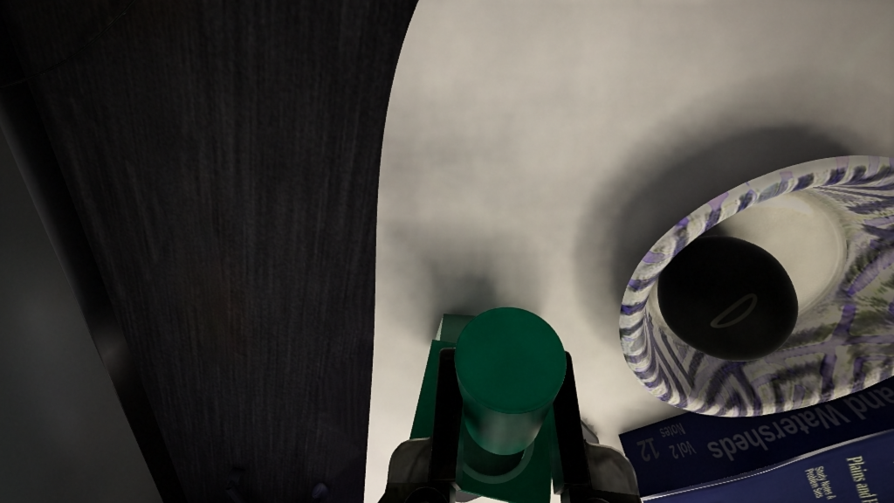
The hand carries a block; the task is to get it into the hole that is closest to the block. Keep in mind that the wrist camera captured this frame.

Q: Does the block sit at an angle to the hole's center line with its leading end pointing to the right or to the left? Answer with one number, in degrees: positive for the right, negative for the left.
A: -1
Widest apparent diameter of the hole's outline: 81 px
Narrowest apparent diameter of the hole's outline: 73 px
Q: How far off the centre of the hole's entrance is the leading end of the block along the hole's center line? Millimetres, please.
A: Unclear from nearly end-on: roughly 21 to 41 mm. A look from the side would settle it.
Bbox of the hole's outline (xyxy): [454, 395, 527, 476]
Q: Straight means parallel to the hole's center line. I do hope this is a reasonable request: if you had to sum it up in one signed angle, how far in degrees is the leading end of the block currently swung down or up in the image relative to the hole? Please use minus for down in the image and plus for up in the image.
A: -4°
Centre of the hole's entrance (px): (490, 433)
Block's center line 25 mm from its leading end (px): (504, 393)
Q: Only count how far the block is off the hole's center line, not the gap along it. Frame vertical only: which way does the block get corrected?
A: Toward the bottom
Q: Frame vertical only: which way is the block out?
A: Toward the top
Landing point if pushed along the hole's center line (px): (500, 425)
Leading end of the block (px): (501, 412)
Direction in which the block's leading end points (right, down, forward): [0.08, 0.60, 0.80]
